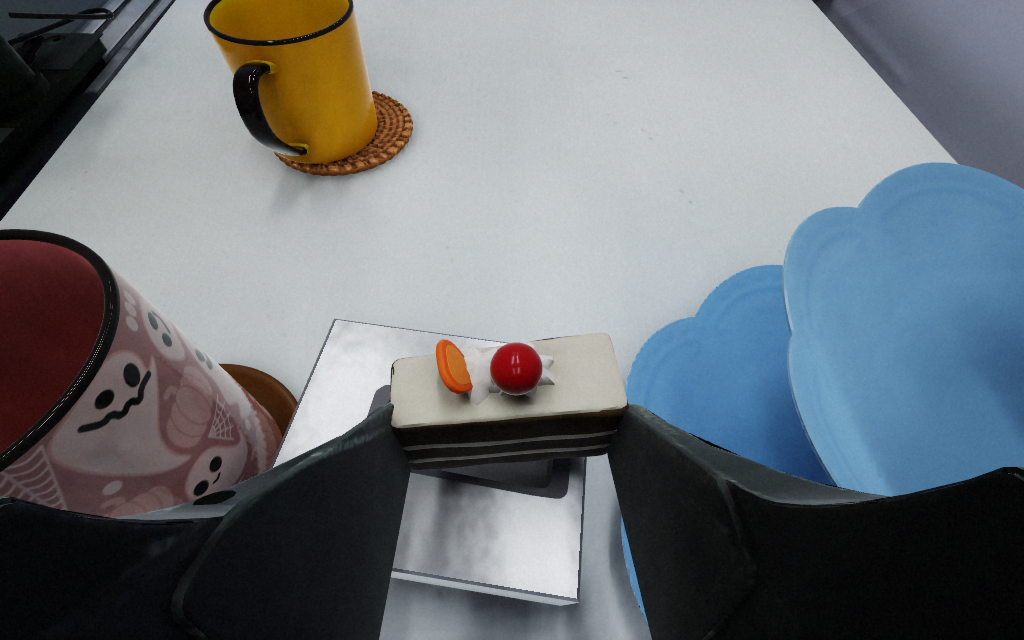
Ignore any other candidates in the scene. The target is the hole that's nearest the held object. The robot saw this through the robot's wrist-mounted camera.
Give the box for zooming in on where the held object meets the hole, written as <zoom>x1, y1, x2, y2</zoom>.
<zoom>270, 120, 790, 640</zoom>
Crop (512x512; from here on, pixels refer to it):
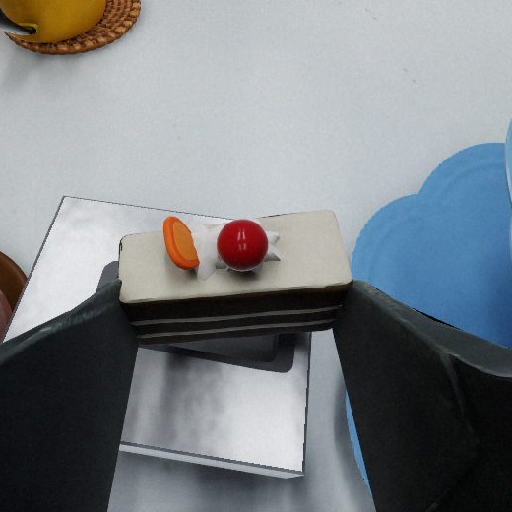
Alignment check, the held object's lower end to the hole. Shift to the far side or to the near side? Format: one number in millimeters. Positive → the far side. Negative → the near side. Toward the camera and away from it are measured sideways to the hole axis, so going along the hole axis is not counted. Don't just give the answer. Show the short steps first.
Bottom at (232, 303), hole at (194, 311)
Gap along the axis ≈ 24.7 mm
Pushed straight in, it lands at (231, 325)
Its miss has a component of 16.2 px to the near side
Scale that way ≈ 2.48 px/mm
Offset = 16.2 / 2.48 = 6.5 mm
Answer: 6.5
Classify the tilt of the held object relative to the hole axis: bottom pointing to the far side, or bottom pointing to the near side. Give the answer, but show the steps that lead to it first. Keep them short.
Bottom at (232, 303)
50 mm back along its center line: (232, 226)
If it were straight, that would be at (236, 235)
The difference has a component of 8.4 px to the far side
At about 3.45 px/mm, that's 8.4 / 3.45 = 2.4 mm
Its back end leans asin(2.4 / 50) = 3° that way, so its bottom points to the near side
Answer: near side
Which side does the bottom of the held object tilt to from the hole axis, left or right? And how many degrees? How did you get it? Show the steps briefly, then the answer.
Bottom at (232, 303)
50 mm back along its center line: (232, 226)
If it were straight, that would be at (236, 235)
The difference has a component of 2.5 px left
At about 3.91 px/mm, that's 2.5 / 3.91 = 0.6 mm
Its back end leans asin(0.6 / 50) = 1° that way, so its bottom points right
Answer: 1° right
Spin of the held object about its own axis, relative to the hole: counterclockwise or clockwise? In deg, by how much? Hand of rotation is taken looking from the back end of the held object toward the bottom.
14° counterclockwise
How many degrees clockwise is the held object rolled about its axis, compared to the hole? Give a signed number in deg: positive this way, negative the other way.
-14
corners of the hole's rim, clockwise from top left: (121, 263), (283, 287), (276, 364), (98, 336)
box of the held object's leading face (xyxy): [138, 262, 326, 345]
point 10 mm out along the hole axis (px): (192, 303)
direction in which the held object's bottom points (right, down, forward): [-0.01, 0.59, 0.81]
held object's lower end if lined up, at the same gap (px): (190, 288)
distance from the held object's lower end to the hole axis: 15.8 mm
